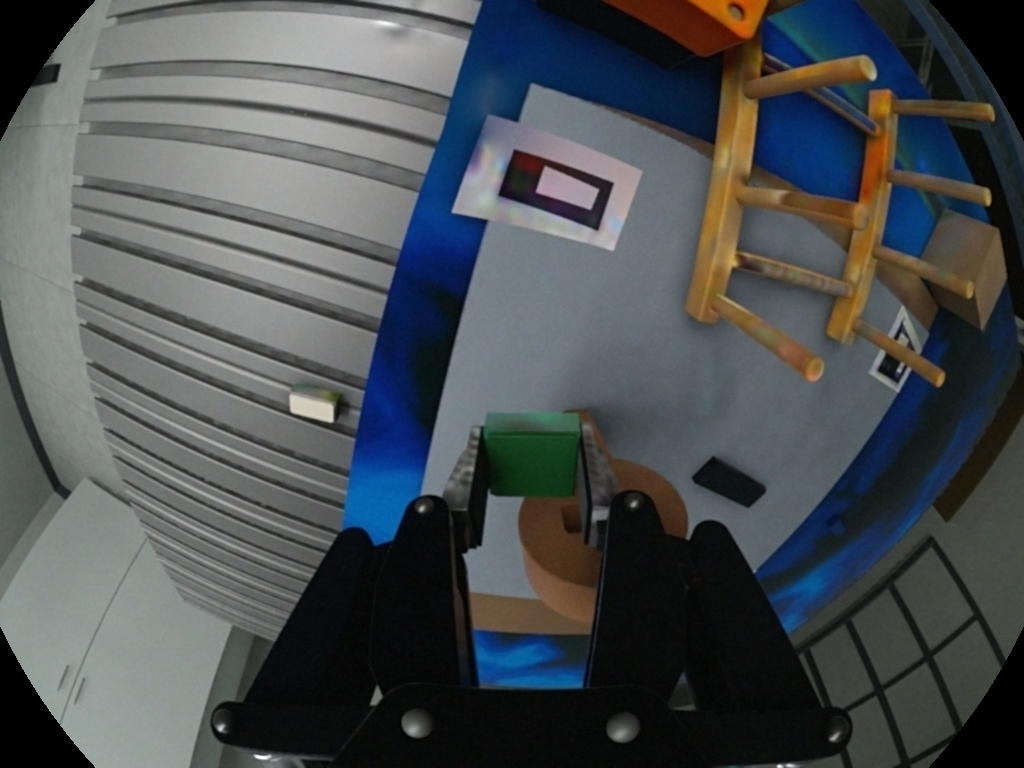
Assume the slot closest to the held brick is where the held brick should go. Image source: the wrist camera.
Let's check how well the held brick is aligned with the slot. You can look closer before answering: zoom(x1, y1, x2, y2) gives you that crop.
zoom(370, 350, 720, 700)
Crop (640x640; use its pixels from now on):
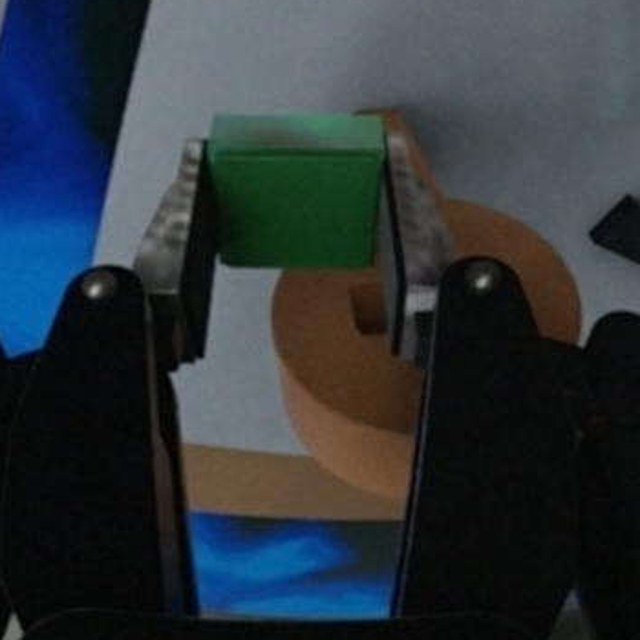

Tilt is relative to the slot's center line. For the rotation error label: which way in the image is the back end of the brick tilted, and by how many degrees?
Right, 4°

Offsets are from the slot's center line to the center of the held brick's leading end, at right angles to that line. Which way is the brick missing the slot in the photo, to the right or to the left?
It's missing it to the left.
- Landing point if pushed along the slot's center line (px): (304, 321)
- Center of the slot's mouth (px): (427, 300)
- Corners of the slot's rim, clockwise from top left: (348, 286), (492, 265), (509, 313), (356, 337)
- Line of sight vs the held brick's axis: 42 degrees

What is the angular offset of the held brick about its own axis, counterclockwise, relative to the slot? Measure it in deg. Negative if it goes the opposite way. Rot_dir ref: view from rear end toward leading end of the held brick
-6

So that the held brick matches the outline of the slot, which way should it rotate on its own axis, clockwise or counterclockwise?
Counterclockwise

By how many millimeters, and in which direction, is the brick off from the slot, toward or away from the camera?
5 mm toward the camera

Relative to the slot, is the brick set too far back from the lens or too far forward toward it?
Too far forward toward the lens, 5 mm.
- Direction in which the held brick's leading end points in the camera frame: [0.03, 0.85, 0.53]
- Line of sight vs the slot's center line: 39 degrees
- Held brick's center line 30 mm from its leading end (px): (296, 141)
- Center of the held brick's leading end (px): (296, 253)
